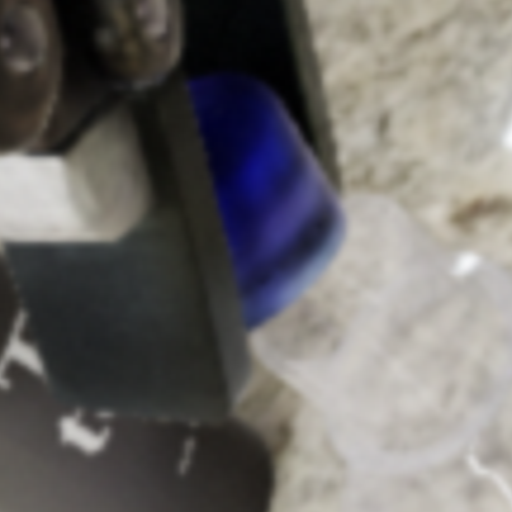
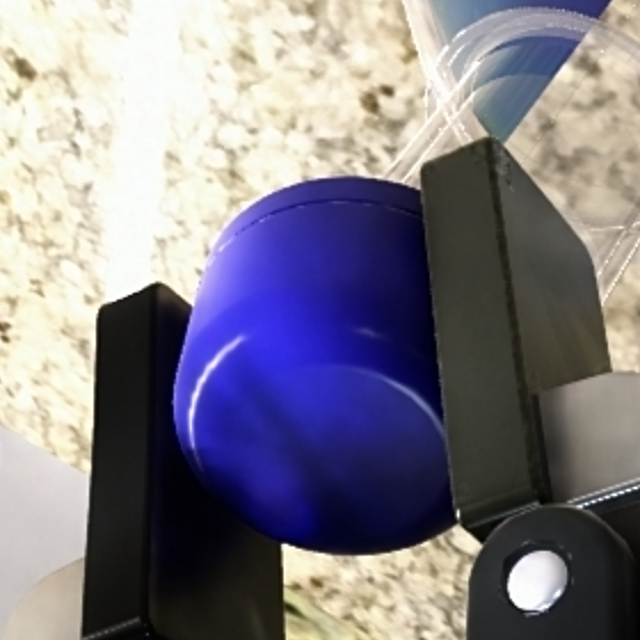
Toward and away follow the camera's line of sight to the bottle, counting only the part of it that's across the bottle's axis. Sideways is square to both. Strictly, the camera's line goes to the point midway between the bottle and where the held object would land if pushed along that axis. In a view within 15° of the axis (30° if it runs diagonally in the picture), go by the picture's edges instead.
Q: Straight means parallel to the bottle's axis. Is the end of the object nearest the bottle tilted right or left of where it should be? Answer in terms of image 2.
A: left

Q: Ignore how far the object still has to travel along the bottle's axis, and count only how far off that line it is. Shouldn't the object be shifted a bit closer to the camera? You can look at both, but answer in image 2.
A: Yes

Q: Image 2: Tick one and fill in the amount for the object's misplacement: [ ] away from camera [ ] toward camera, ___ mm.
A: Away from camera, 2.8 mm

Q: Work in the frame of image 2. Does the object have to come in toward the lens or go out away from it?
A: in

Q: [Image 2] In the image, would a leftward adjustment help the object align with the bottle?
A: No

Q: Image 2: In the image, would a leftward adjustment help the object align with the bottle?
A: No

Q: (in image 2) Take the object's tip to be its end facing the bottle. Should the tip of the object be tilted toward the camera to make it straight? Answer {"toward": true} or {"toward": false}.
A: {"toward": true}
